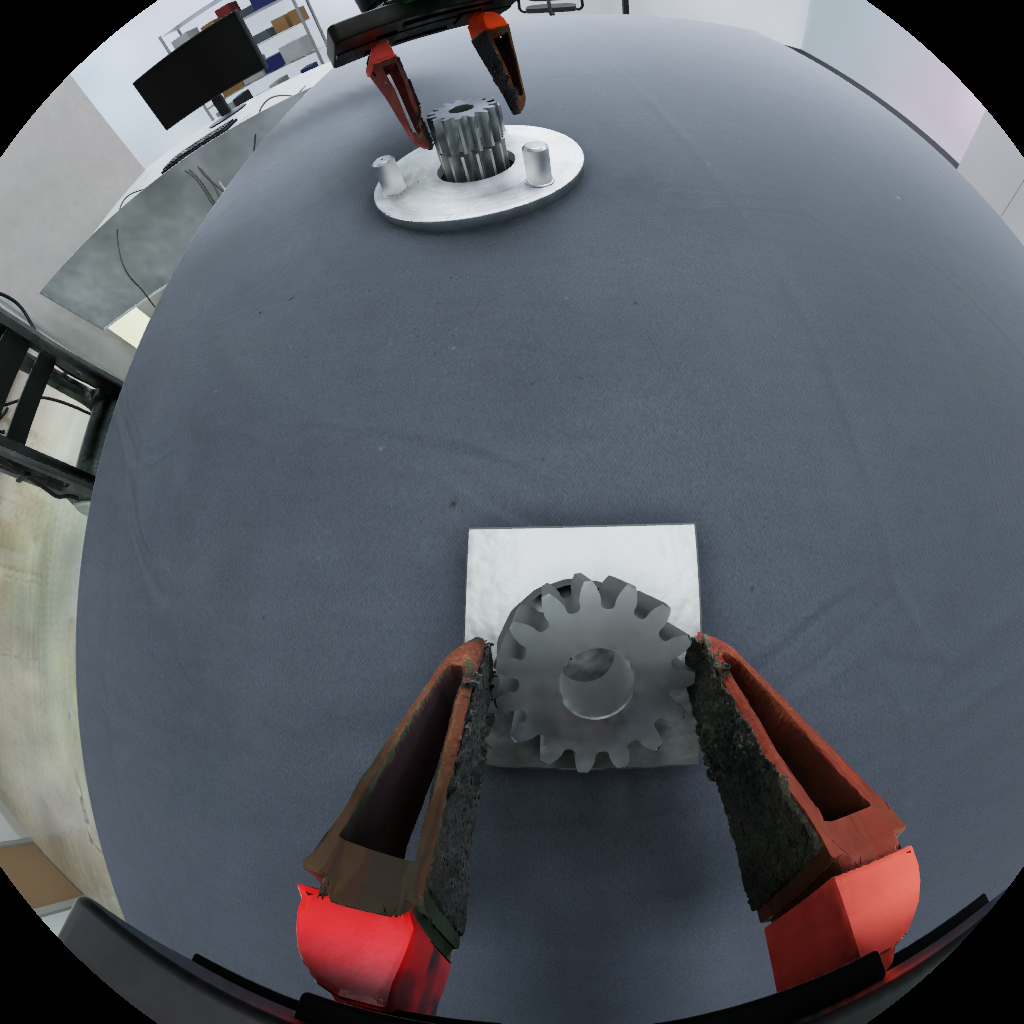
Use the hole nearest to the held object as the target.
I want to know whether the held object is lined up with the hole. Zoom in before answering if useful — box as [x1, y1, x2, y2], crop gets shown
[500, 490, 780, 770]
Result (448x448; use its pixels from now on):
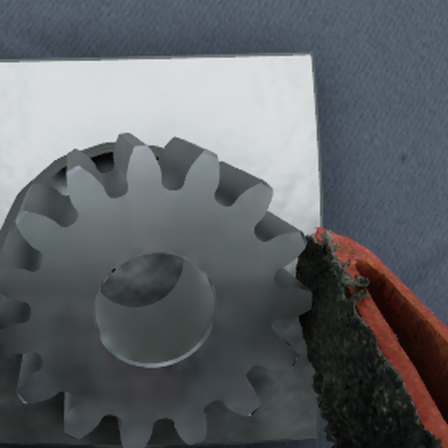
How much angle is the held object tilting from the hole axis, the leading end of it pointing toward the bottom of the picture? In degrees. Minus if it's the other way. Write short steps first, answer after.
Leading end at (136, 262)
20 mm back along its center line: (151, 299)
If it were straight, that would be at (139, 268)
The difference has a component of 31.0 px toward the bottom of the picture
At about 7.39 px/mm, that's 31.0 / 7.39 = 4.2 mm
Its tail end leans asin(4.2 / 20) = 12° that way, so its leading end points toward the top of the picture
So: -12
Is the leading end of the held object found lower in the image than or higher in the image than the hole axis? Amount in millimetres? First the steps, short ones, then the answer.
Leading end at (136, 262), hole at (120, 267)
Gap along the axis ≈ 5.8 mm
Pushed straight in, it lands at (136, 260)
Its miss has a component of 6.6 px toward the top of the picture
Scale that way ≈ 5.81 px/mm
Offset = 6.6 / 5.81 = 1.1 mm
So: higher, 1.1 mm
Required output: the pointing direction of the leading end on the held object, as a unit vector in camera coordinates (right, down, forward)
[0.07, 0.08, 0.99]
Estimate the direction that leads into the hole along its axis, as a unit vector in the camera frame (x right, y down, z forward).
[0.15, 0.28, 0.95]
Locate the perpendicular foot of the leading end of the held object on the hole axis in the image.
(120, 269)
